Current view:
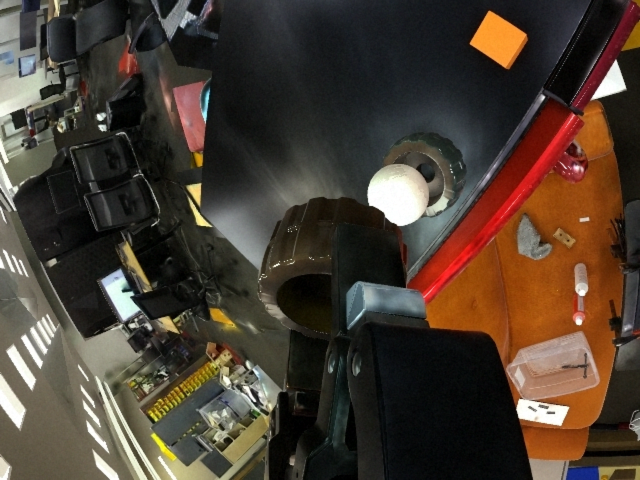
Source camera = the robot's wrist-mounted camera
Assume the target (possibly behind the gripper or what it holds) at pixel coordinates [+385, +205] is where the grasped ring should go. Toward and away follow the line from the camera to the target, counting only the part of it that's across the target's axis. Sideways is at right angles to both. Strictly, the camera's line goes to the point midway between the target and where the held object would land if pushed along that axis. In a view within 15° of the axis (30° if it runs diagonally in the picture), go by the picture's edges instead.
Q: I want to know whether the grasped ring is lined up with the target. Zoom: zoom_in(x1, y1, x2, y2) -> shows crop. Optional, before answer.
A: zoom_in(240, 150, 430, 340)
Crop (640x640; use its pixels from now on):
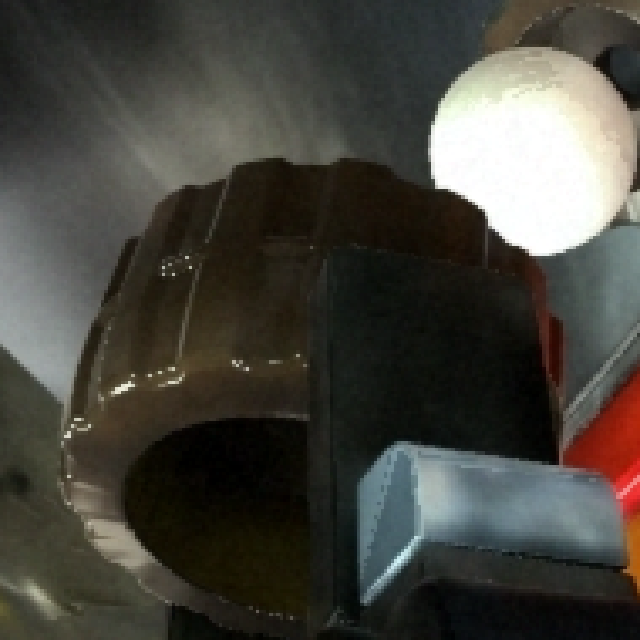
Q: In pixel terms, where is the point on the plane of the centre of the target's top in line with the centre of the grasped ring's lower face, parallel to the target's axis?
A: (482, 211)
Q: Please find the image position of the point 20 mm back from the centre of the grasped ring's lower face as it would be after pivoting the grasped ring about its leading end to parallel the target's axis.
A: (244, 414)
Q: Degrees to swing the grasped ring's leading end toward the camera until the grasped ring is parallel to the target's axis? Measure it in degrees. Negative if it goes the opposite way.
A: 7
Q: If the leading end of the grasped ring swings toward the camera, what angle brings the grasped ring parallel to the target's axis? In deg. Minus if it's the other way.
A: 7
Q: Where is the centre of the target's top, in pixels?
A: (490, 187)
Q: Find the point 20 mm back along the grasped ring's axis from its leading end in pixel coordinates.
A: (310, 454)
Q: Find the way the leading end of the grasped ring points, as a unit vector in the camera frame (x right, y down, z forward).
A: [0.18, -0.68, 0.71]
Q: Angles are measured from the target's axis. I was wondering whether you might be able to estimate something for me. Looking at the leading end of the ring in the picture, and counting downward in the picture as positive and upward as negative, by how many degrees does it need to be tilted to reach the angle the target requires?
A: +27°
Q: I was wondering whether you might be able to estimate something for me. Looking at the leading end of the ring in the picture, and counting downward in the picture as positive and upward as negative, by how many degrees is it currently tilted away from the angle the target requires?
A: -27°
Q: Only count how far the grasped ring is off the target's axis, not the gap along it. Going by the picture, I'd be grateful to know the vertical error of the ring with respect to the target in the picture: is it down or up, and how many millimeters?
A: Down, 2 mm
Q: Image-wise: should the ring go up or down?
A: Up
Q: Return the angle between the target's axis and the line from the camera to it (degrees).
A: 33
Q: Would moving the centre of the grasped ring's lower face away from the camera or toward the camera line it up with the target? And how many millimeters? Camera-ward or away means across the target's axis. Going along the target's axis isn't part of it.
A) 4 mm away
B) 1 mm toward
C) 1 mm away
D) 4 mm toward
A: D
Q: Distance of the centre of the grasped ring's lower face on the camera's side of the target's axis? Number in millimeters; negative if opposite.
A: -4
